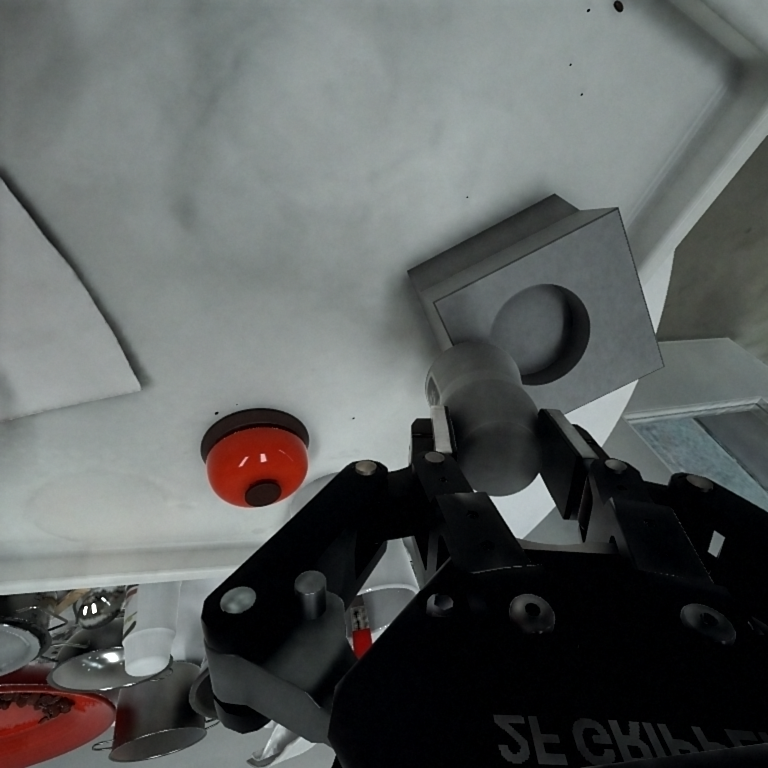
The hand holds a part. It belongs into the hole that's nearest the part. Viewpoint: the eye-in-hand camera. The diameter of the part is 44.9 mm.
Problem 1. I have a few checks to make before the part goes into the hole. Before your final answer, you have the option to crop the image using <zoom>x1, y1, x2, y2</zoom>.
<zoom>310, 230, 660, 580</zoom>
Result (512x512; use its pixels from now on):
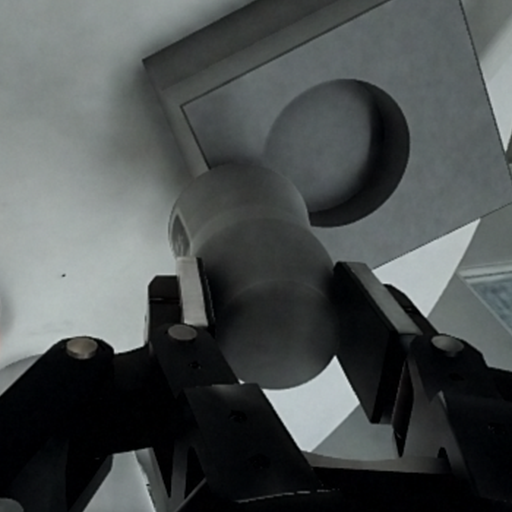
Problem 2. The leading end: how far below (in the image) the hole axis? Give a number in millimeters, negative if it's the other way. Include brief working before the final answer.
Leading end at [237, 229], hole at [336, 155]
Gap along the axis ≈ 4.7 mm
Pushed straight in, it lands at [234, 225]
Its miss has a component of 67.4 px toward the bottom of the picture
Scale that way ≈ 2.96 px/mm
Offset = 67.4 / 2.96 = 22.8 mm
Final answer: 22.8
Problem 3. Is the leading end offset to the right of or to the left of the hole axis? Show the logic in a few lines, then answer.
Leading end at [237, 229], hole at [336, 155]
Gap along the axis ≈ 4.7 mm
Pushed straight in, it lands at [234, 225]
Its miss has a component of 96.4 px to the left
Scale that way ≈ 2.99 px/mm
Offset = 96.4 / 2.99 = 32.2 mm
Final answer: Left
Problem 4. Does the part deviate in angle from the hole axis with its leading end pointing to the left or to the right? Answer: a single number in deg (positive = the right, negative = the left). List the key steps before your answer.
Leading end at [237, 229]
50 mm back along its center line: [264, 301]
If it were straight, that would be at [290, 294]
The difference has a component of 25.2 px to the left
At about 3.87 px/mm, that's 25.2 / 3.87 = 6.5 mm
Its tail end leans asin(6.5 / 50) = 7° that way, so its leading end points to the right
Final answer: 7
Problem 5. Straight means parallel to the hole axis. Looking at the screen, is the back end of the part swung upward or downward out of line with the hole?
downward
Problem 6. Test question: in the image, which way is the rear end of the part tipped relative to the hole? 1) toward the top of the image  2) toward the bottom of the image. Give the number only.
2
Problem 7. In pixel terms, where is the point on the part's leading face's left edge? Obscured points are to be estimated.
[168, 228]
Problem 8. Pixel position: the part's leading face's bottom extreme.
[233, 292]
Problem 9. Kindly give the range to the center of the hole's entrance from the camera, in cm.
22.7 cm
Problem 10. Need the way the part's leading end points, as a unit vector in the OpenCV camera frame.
[0.05, -0.35, 0.93]
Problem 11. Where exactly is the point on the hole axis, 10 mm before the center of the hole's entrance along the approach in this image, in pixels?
[349, 163]
